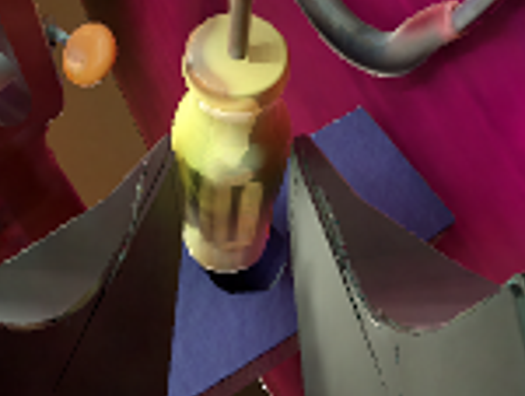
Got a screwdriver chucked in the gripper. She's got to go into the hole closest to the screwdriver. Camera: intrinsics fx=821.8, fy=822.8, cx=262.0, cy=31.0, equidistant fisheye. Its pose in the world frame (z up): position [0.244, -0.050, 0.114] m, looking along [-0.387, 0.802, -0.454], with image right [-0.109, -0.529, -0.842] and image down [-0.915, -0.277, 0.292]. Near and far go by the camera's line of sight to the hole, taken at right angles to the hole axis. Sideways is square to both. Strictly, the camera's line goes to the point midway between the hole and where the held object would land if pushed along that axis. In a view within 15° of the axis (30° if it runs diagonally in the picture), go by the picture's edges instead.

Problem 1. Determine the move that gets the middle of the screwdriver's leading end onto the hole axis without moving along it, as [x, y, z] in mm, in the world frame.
[-1.4, -2.1, -4.0]

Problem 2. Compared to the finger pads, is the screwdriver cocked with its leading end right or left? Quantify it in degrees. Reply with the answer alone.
3° left

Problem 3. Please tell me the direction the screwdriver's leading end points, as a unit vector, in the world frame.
[-0.86, 0.50, -0.13]

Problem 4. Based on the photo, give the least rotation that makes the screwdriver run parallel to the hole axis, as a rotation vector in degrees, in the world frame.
[4, 6, -3]

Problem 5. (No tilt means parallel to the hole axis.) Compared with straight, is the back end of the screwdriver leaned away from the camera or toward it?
Toward the camera
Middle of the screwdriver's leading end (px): (225,237)
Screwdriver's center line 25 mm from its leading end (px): (229,184)
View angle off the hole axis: 25°
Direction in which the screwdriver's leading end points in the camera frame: [-0.06, 0.61, 0.79]
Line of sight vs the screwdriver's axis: 23°
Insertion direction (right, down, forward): [-0.20, 0.61, 0.77]
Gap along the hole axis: 6.7 mm
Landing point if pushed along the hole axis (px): (221,249)
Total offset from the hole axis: 4.8 mm
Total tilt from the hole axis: 8°
